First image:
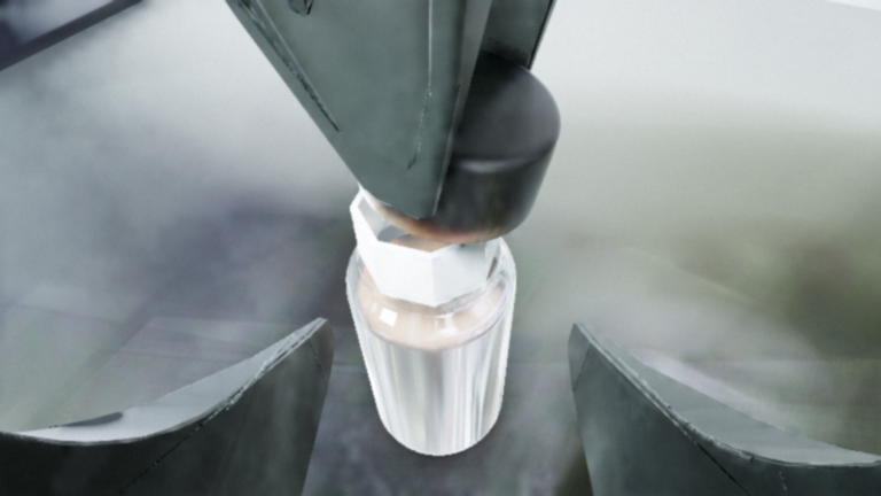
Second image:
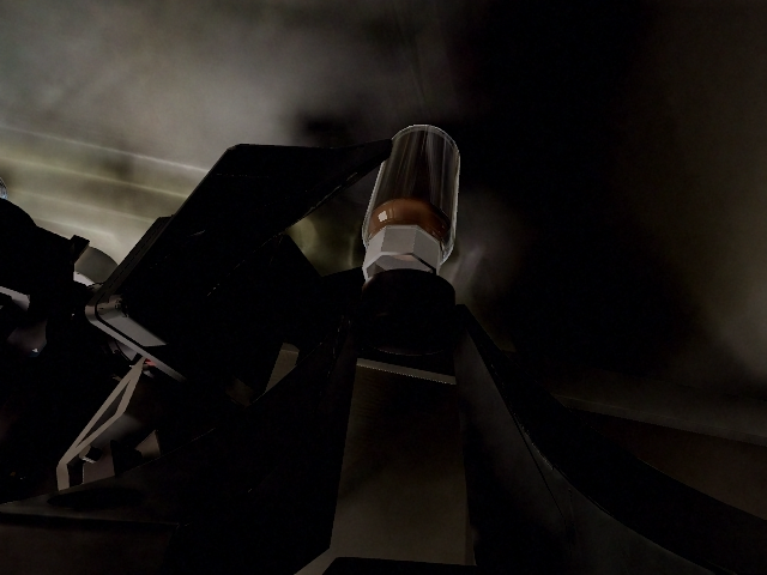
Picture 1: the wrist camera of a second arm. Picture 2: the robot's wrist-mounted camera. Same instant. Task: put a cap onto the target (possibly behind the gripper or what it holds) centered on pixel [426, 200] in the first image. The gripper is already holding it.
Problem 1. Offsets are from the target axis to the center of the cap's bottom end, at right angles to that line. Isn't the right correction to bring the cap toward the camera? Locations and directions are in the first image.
Yes

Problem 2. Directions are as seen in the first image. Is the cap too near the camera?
No

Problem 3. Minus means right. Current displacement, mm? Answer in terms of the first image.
-4.4 mm

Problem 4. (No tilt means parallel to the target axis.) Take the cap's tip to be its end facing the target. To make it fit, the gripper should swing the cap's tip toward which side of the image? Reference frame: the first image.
Right

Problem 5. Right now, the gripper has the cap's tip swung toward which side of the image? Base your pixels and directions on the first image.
Left

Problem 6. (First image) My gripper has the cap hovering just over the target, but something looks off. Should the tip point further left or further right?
Further right.
